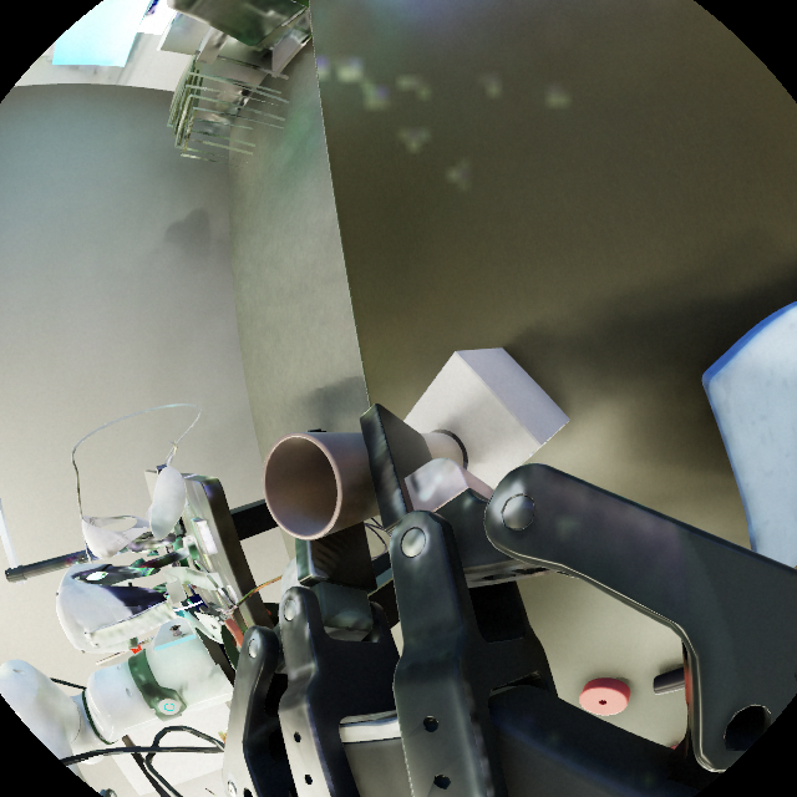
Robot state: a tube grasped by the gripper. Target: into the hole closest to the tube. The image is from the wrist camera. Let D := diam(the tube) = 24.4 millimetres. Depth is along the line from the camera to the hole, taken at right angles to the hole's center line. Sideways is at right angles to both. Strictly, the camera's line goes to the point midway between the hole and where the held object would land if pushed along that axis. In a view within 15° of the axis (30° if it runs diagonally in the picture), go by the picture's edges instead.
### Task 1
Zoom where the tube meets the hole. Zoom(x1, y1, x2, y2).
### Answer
zoom(270, 360, 550, 640)
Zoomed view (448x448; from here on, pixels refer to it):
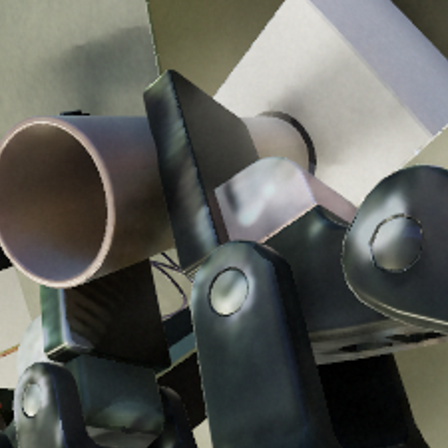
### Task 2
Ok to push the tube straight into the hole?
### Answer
No. Swing the tube's tail end 5° toward the bottom of the picture and 20° to the far side, pivoting on its leading end. Then guide it straight in.
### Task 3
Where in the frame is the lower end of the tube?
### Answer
(267, 160)
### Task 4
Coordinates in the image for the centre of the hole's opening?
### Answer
(277, 154)
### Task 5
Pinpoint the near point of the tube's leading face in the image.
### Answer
(305, 142)
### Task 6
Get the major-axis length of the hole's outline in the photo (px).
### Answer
90 px
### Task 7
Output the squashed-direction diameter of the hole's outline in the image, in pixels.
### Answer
70 px
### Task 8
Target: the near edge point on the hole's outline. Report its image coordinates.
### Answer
(310, 137)
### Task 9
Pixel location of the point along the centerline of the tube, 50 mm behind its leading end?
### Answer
(180, 178)
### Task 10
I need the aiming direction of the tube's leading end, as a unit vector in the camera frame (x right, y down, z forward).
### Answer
[0.44, 0.09, 0.89]
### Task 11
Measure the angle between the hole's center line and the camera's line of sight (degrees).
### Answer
39°
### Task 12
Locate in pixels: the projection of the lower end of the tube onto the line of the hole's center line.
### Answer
(267, 159)
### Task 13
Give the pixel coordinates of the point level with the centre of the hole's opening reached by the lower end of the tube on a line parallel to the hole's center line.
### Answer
(276, 155)
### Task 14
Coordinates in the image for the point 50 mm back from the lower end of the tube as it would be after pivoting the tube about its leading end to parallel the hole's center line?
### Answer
(131, 224)
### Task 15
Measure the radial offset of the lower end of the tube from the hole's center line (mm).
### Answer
0.3 mm
